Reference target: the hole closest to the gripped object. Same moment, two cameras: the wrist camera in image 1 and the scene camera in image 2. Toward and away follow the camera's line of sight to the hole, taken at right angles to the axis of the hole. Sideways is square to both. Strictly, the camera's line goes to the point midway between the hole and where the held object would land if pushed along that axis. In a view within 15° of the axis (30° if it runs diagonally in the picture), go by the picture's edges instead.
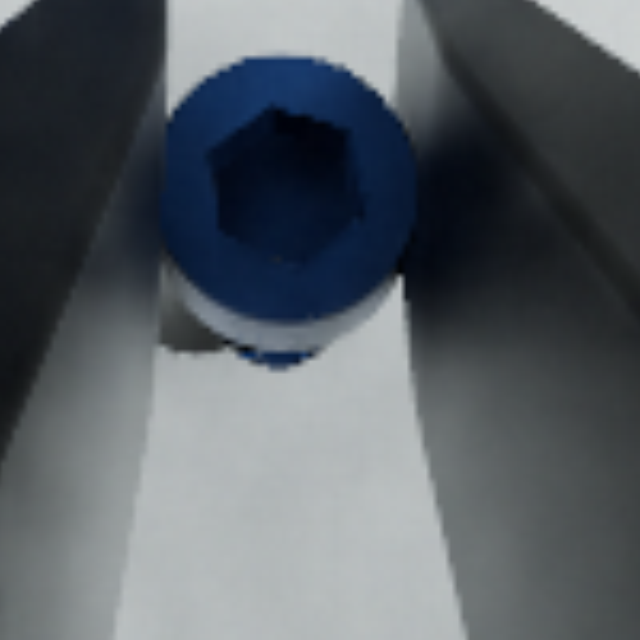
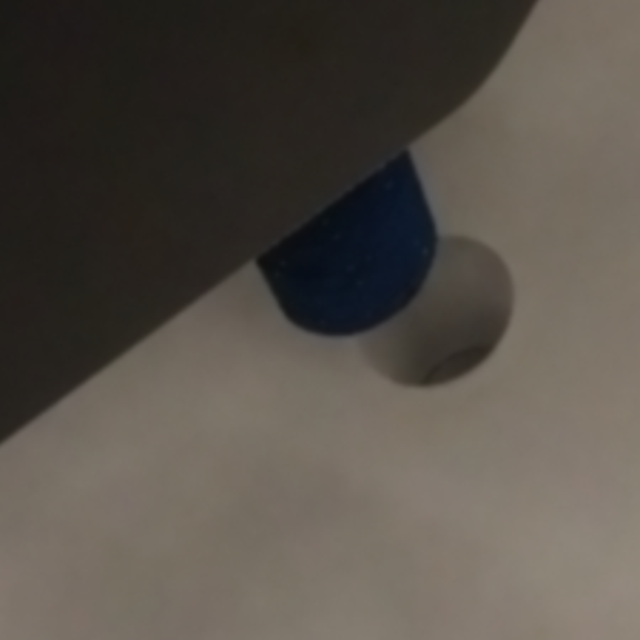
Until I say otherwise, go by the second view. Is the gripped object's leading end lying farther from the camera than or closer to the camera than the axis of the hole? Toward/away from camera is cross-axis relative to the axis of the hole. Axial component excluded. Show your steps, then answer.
Leading end at [353, 259], hole at [432, 309]
Gap along the axis ≈ 16.2 mm
Pushed straight in, it lands at [427, 403]
Its miss has a component of 79.8 px closer to the camera
Scale that way ≈ 15.68 px/mm
Offset = 79.8 / 15.68 = 5.1 mm
So: Closer
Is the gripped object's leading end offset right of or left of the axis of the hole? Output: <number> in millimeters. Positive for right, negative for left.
-2.4
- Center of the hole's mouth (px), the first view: [193, 283]
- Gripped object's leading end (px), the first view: [275, 296]
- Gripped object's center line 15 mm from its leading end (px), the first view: [279, 242]
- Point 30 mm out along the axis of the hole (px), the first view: [197, 194]
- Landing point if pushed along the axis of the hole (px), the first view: [264, 334]
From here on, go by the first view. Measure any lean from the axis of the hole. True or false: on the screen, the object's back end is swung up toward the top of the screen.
True
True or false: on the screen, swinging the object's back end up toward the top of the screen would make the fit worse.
True
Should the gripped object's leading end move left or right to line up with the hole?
Left
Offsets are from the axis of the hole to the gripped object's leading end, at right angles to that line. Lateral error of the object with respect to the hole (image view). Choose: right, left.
Right
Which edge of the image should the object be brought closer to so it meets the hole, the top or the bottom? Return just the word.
top
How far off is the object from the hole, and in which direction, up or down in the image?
3.2 mm down
